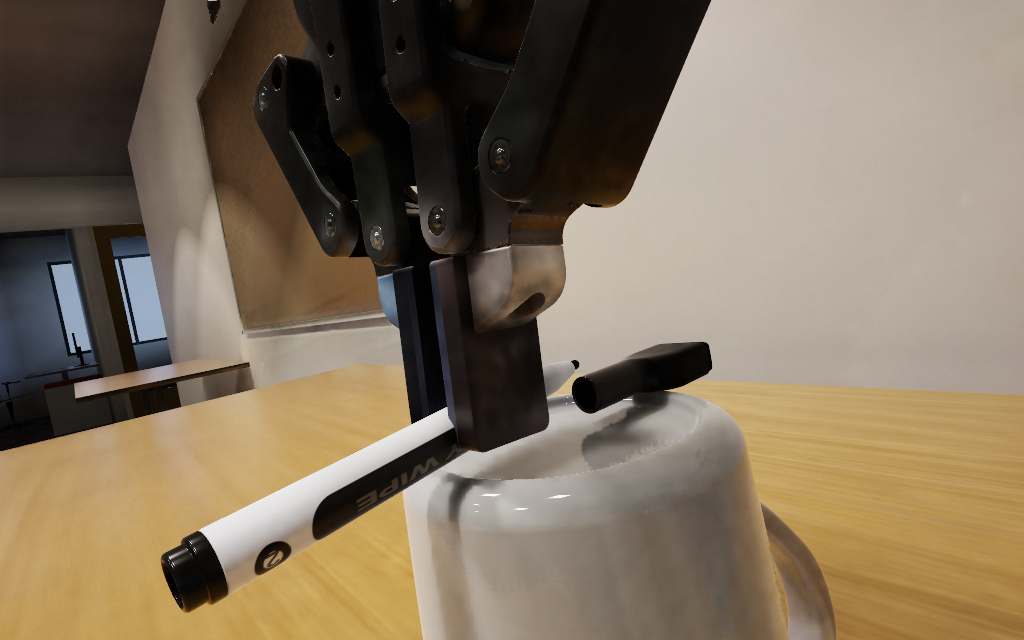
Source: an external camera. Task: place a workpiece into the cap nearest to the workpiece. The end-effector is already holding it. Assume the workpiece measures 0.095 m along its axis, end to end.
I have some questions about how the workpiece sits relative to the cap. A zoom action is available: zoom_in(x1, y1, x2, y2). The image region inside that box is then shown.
zoom_in(500, 300, 640, 440)
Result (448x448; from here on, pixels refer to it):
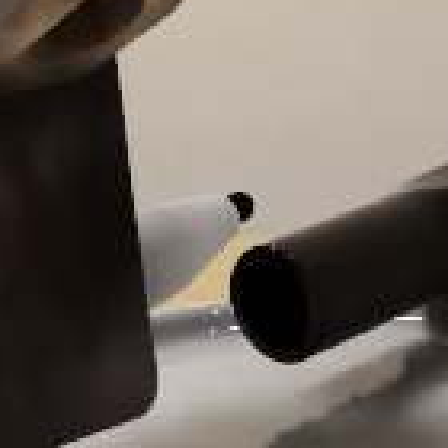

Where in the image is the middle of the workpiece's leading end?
[253, 199]

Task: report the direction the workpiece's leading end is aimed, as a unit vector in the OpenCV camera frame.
[0.68, -0.27, 0.68]

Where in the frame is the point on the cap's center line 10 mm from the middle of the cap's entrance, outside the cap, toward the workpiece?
[187, 341]

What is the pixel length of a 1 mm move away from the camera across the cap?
8.8

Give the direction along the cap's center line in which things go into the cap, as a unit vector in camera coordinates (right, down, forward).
[0.74, -0.19, 0.64]

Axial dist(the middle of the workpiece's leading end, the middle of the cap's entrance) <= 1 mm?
yes

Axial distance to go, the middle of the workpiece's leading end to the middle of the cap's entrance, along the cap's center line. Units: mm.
0.0 mm

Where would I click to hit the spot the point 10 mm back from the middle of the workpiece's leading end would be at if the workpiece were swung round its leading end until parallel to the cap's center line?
[165, 230]

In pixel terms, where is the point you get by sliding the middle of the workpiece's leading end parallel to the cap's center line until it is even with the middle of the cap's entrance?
[253, 199]

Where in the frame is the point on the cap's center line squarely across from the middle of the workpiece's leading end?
[273, 305]

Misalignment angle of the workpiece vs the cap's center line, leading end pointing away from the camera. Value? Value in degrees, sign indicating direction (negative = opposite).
+2

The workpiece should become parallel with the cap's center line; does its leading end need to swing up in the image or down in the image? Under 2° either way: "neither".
down

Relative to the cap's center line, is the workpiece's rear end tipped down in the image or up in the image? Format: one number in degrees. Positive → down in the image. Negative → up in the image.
+6
